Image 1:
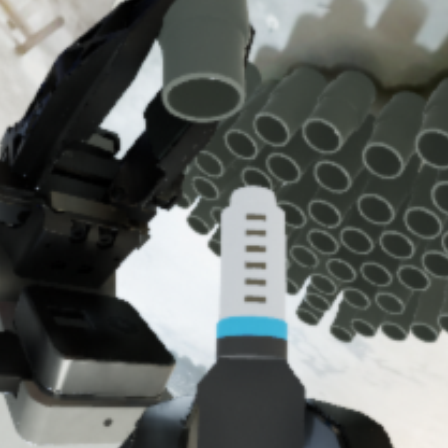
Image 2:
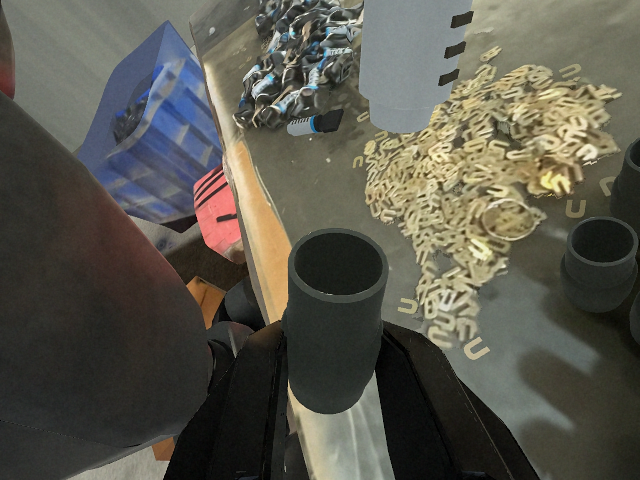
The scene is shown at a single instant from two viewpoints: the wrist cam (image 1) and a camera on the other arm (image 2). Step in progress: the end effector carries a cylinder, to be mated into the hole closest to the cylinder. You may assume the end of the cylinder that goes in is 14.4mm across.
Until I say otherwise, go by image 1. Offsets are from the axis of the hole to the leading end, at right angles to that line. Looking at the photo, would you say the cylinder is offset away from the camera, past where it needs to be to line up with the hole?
Yes
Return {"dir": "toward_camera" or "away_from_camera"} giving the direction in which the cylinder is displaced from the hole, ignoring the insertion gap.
{"dir": "away_from_camera"}
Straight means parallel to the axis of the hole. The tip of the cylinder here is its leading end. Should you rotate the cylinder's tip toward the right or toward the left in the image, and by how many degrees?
Toward the left, 2°
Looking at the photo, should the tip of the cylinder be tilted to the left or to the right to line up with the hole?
To the left.
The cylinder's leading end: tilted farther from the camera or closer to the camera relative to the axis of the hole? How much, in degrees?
1 degree farther
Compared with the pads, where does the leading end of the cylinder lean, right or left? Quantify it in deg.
0 degrees
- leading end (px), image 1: (253, 195)
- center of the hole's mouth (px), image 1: (203, 100)
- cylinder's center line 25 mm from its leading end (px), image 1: (252, 300)
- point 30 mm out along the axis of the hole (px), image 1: (204, 205)
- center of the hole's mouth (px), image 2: (338, 259)
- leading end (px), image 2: (399, 119)
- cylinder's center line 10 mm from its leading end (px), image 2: (408, 56)
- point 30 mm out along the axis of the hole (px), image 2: (350, 117)
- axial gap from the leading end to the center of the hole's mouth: 27 mm
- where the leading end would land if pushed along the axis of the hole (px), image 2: (378, 237)
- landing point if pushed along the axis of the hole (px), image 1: (248, 103)
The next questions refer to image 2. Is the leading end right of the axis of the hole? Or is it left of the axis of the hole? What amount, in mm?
8 mm right
